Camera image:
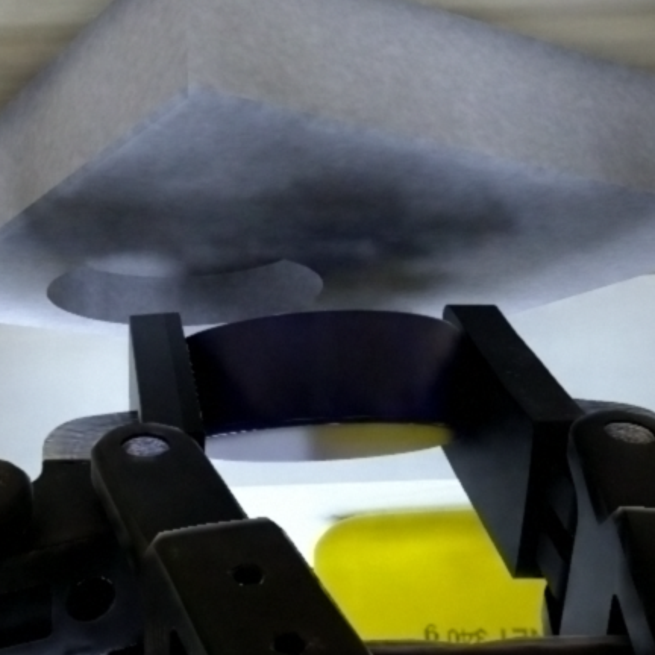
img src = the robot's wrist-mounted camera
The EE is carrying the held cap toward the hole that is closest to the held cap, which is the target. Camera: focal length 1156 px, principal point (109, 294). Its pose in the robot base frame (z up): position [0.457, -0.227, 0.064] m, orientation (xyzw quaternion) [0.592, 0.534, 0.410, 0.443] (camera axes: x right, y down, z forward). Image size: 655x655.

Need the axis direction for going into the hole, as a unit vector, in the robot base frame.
[0.00, 0.00, -1.00]
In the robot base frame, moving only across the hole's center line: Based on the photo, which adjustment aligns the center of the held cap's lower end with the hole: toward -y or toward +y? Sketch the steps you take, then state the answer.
Move to the right ≈ -18.4 mm, along [-0.03, 1.00, 0.00]
Move further from the camera ≈ 4.2 mm, along [1.00, 0.03, 0.00]
y: -18.4 × 1.0 + 4.2 × 0.03 = -18.3 mm
So: -y
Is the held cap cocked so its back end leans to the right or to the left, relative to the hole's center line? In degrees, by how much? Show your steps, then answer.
Leading end at (313, 344)
10 mm back along its center line: (318, 414)
If it were straight, that would be at (317, 414)
The difference has a component of 1.1 px to the right
At about 7.25 px/mm, that's 1.1 / 7.25 = 0.2 mm
Its back end leans asin(0.2 / 10) = 1° that way, so its leading end points to the left
So: 1° right
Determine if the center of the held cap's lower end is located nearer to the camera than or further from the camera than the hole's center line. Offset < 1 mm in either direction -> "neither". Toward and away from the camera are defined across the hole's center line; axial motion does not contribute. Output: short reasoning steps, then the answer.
Leading end at (313, 344), hole at (183, 292)
Gap along the axis ≈ 9.7 mm
Pushed straight in, it lands at (308, 279)
Its miss has a component of 7.8 px nearer to the camera
Scale that way ≈ 1.86 px/mm
Offset = 7.8 / 1.86 = 4.2 mm
So: Nearer
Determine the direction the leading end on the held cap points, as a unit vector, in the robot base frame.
[-0.01, -0.02, -1.00]
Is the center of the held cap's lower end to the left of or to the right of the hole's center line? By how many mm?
18.4 mm right
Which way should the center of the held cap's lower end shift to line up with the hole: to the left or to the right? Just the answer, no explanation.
Left
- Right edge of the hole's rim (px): (322, 286)
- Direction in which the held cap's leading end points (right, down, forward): [-0.03, -0.96, 0.27]
